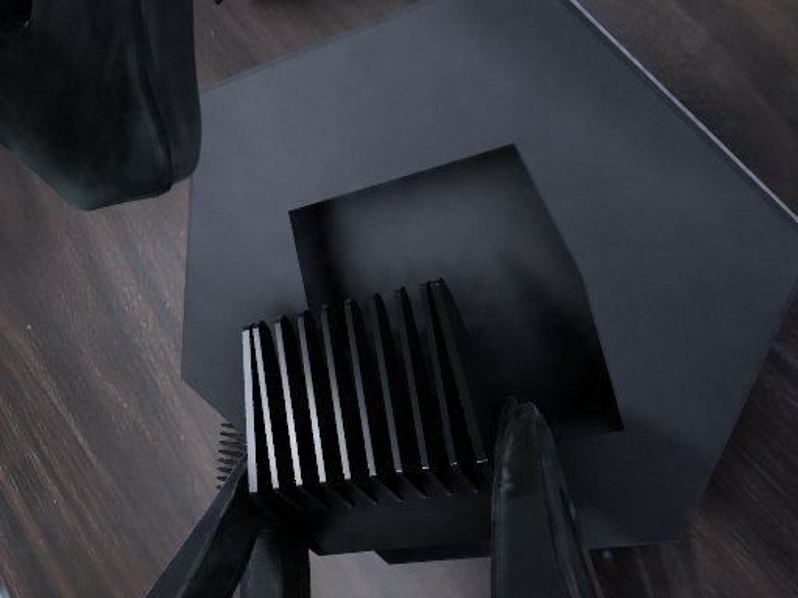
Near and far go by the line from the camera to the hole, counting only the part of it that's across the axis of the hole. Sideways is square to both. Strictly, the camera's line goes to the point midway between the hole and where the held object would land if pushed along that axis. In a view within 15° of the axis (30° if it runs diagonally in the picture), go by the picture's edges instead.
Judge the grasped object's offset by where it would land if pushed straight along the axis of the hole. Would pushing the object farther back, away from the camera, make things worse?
Yes
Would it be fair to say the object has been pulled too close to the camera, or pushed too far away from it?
pushed
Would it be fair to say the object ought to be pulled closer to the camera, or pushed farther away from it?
pulled
